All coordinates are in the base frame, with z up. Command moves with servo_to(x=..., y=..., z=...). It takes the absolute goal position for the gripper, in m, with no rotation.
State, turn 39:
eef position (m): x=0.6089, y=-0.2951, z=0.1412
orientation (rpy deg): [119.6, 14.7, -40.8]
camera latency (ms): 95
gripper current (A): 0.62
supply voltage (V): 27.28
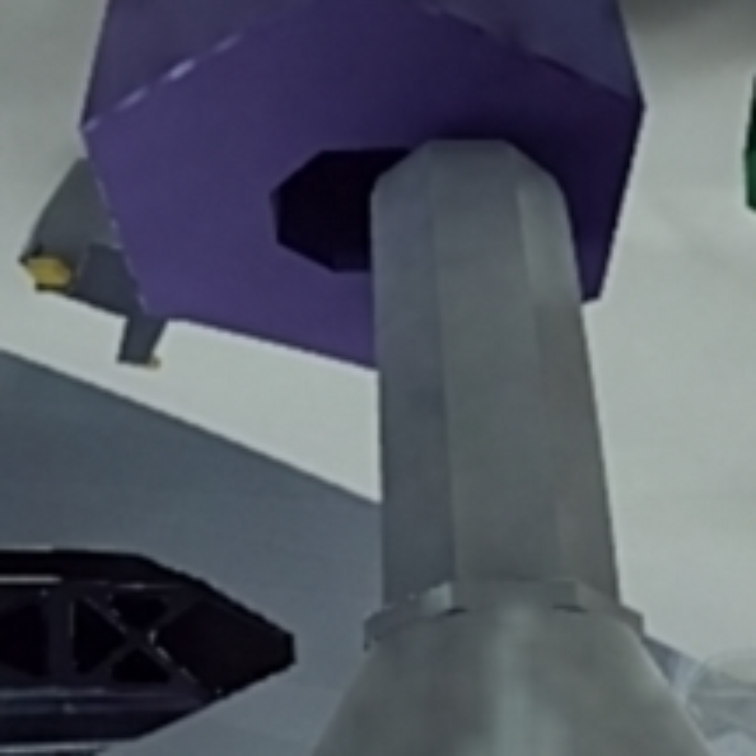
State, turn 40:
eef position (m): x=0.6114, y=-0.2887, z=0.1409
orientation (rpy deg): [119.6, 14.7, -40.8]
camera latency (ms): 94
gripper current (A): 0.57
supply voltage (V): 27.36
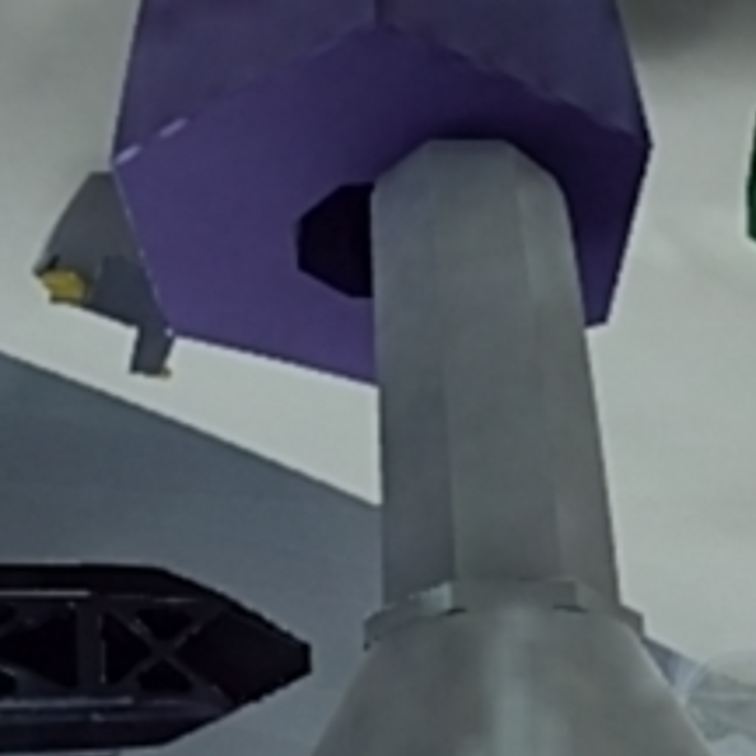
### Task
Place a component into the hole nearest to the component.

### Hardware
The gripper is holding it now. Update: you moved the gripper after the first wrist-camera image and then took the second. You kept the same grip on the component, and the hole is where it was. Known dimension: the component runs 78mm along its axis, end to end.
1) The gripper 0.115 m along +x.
servo_to(x=0.7264, y=-0.2887, z=0.1409)
